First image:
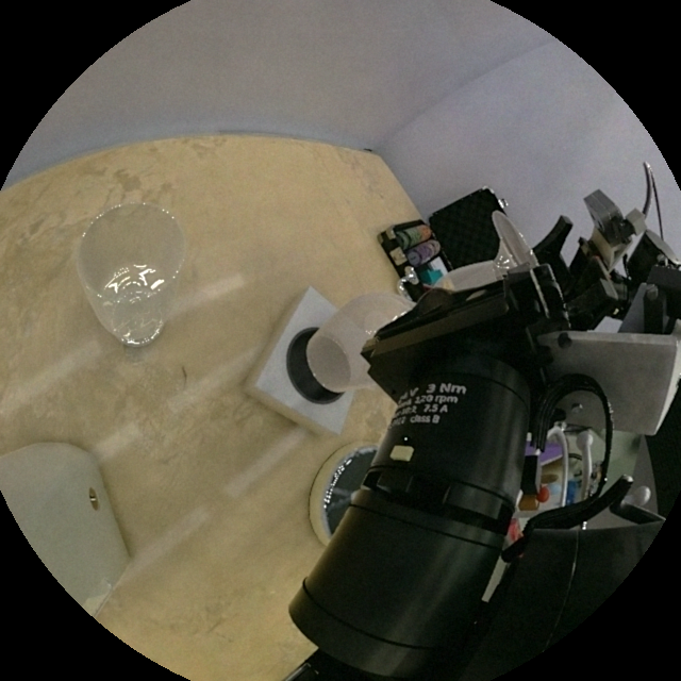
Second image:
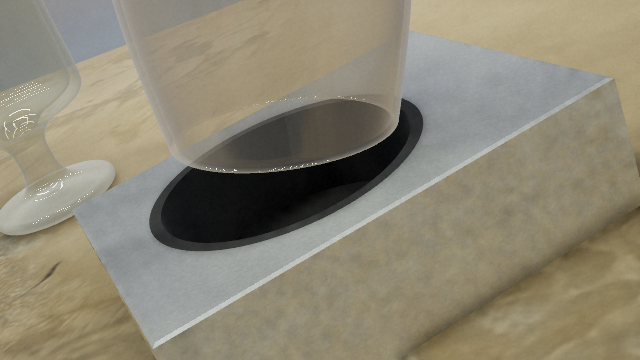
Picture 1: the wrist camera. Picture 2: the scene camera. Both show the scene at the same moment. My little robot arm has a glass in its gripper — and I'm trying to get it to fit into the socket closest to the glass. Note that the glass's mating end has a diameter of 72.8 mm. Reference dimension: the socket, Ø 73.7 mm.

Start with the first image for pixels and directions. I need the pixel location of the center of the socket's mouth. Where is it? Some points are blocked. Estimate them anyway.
[321, 364]
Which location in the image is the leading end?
[330, 362]
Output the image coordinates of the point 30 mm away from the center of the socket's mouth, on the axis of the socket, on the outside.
[340, 358]
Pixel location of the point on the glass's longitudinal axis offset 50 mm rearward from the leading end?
[369, 340]
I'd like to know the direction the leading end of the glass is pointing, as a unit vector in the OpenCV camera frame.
[-0.71, 0.43, 0.56]
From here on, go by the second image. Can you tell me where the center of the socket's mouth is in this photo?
[283, 164]
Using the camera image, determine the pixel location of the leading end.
[284, 132]
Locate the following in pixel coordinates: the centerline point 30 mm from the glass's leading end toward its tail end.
[268, 22]
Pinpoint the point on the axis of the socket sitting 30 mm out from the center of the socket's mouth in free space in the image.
[241, 68]
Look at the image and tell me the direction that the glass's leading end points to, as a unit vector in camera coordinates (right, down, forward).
[0.12, 0.93, 0.35]
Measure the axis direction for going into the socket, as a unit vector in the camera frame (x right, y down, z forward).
[0.35, 0.84, 0.41]
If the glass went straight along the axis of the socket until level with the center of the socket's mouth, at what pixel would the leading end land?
[297, 163]
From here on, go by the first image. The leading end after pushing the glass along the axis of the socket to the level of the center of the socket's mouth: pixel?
[324, 364]
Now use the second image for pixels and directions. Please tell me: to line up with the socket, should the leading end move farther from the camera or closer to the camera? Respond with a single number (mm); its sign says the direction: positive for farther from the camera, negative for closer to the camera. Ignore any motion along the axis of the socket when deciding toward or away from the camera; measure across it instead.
2.8
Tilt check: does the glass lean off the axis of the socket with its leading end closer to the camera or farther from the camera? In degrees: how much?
closer, 2°
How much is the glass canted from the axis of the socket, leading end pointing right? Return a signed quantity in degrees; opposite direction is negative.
-15
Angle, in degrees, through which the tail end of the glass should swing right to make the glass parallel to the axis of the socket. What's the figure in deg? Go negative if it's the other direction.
-15
